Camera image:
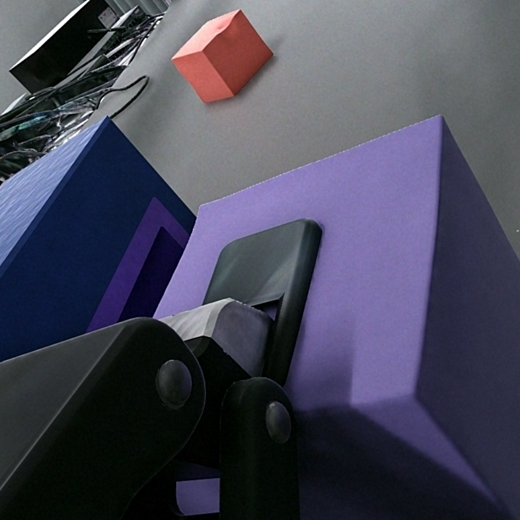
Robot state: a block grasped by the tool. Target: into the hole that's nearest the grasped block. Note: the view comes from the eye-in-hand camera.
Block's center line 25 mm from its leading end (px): [327, 370]
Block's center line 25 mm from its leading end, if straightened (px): [326, 357]
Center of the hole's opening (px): [205, 399]
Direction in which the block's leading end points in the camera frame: [-0.81, 0.25, 0.52]
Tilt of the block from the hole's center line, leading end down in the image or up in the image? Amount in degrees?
5.7° up
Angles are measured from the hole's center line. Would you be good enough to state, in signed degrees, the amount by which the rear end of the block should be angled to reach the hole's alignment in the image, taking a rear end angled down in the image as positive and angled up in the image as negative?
-5.7°
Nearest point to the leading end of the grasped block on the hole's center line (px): [234, 389]
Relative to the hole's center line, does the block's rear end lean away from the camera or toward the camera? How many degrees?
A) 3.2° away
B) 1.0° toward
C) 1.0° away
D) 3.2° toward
D
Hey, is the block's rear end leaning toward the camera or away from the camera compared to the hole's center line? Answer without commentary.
Toward
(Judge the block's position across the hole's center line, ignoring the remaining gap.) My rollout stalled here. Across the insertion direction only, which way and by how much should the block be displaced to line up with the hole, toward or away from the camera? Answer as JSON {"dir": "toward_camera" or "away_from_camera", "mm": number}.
{"dir": "away_from_camera", "mm": 0.6}
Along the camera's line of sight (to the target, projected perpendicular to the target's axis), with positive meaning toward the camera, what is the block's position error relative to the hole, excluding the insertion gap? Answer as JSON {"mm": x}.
{"mm": 0.6}
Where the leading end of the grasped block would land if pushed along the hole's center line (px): [203, 397]
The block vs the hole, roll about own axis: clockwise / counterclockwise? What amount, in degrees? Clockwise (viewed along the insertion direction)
1.3° counterclockwise
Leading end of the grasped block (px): [232, 387]
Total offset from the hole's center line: 0.9 mm
